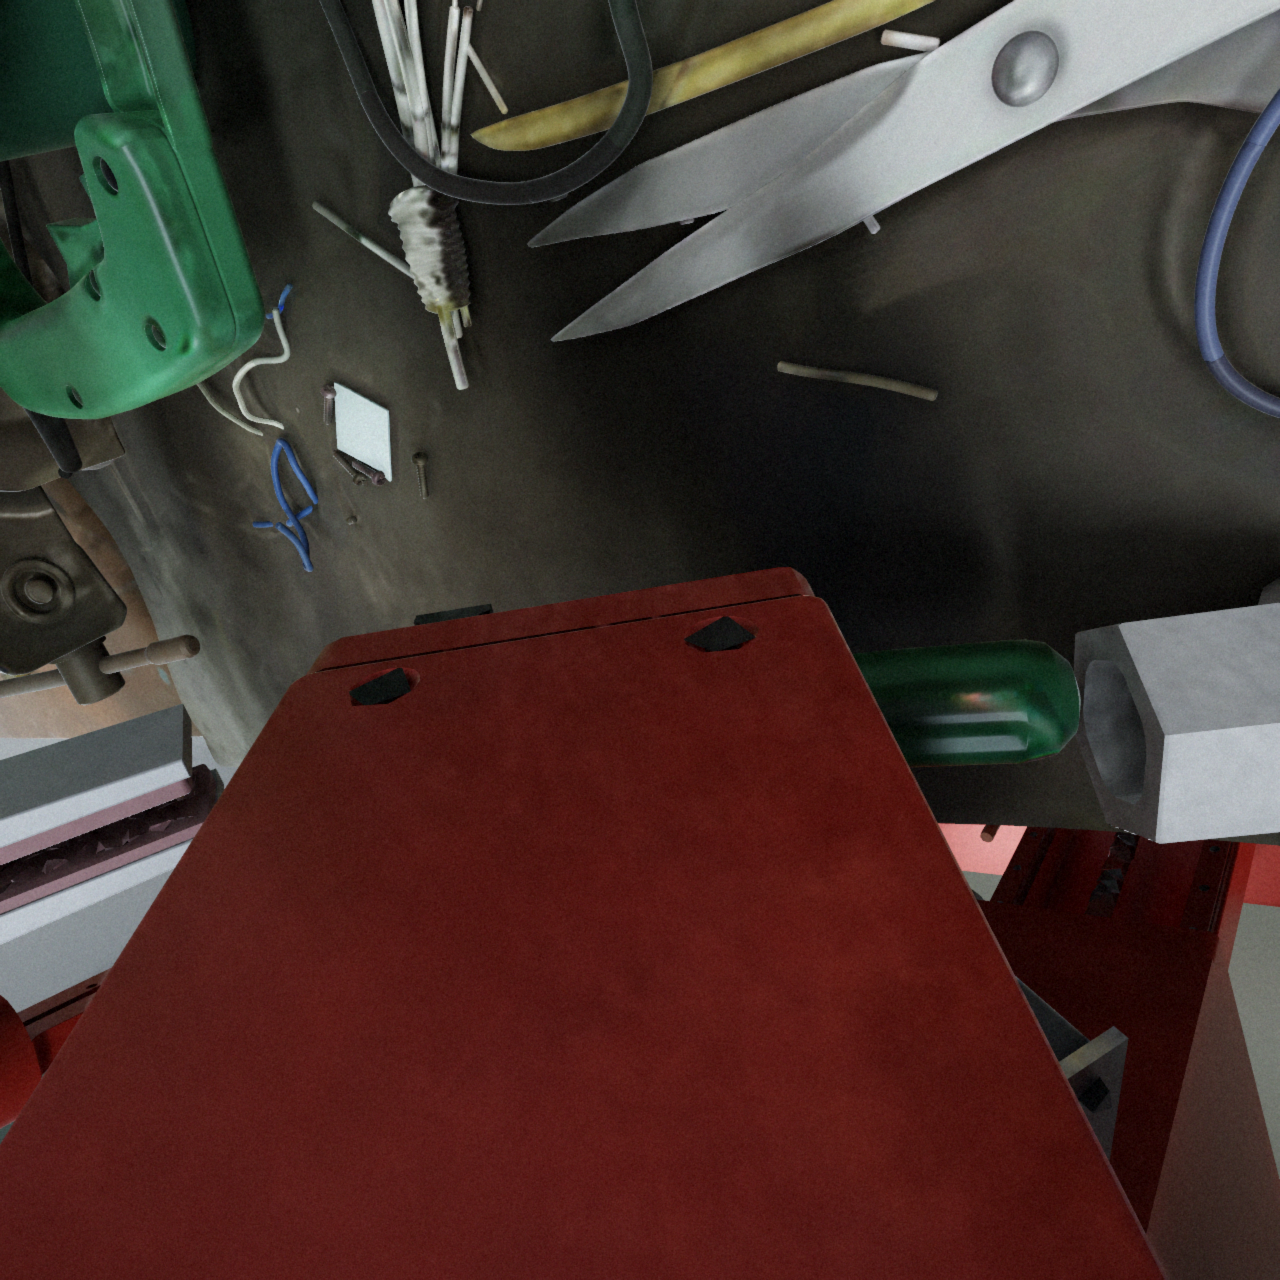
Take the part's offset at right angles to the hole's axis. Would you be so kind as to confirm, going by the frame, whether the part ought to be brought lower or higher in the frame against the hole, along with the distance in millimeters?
Lower, 7.6 mm

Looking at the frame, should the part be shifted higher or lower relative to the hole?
Lower

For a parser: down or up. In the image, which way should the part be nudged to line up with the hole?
down

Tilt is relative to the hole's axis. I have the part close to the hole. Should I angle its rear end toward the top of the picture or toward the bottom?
Bottom

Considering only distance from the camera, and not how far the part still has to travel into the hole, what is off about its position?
It is too far from the camera

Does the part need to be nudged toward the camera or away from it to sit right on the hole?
Toward it

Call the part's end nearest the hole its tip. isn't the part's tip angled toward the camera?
yes

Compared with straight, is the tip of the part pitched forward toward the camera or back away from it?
The tip is pitched forward toward the camera.

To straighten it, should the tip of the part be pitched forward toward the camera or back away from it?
The tip should be pitched back away from the camera.
